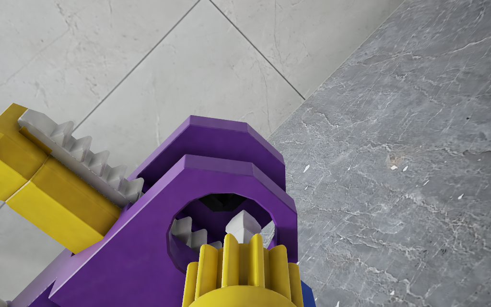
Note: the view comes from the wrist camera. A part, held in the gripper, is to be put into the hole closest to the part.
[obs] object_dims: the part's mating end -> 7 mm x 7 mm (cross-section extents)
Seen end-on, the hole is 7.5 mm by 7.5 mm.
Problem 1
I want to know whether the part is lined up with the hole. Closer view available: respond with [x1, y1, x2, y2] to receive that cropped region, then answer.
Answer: [150, 117, 340, 307]
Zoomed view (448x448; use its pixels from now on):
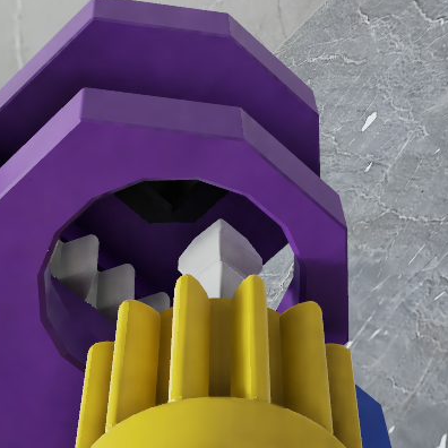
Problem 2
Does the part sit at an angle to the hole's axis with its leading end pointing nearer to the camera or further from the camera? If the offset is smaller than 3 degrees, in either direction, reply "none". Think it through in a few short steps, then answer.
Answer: If it were straight, the part would be seen about 32° from end-on
It's seen about 37° from end-on
Its rear end leans 37 - 32 = 5° further from the camera, so its leading end points nearer to the camera
So: nearer
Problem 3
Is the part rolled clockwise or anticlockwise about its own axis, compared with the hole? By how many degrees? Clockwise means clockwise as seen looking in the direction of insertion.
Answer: anticlockwise, 1 degree
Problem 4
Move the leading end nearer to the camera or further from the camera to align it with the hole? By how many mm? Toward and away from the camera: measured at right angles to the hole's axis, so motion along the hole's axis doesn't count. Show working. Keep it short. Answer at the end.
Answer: Leading end at (220, 238), hole at (170, 172)
Gap along the axis ≈ 19.6 mm
Pushed straight in, it lands at (213, 157)
Its miss has a component of 11.7 px nearer to the camera
Scale that way ≈ 6.77 px/mm
Offset = 11.7 / 6.77 = 1.7 mm
So: further, 1.7 mm
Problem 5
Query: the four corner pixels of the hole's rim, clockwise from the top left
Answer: (129, 172), (170, 135), (211, 171), (170, 207)
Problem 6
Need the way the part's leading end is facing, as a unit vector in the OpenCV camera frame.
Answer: [0.00, -0.51, 0.86]
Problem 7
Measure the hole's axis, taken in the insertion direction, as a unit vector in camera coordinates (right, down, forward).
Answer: [-0.05, -0.43, 0.90]
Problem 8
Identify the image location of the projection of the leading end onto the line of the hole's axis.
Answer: (172, 254)
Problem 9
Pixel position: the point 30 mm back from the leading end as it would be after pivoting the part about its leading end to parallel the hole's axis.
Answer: (235, 406)
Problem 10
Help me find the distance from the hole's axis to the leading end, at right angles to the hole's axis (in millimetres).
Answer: 5.9 mm
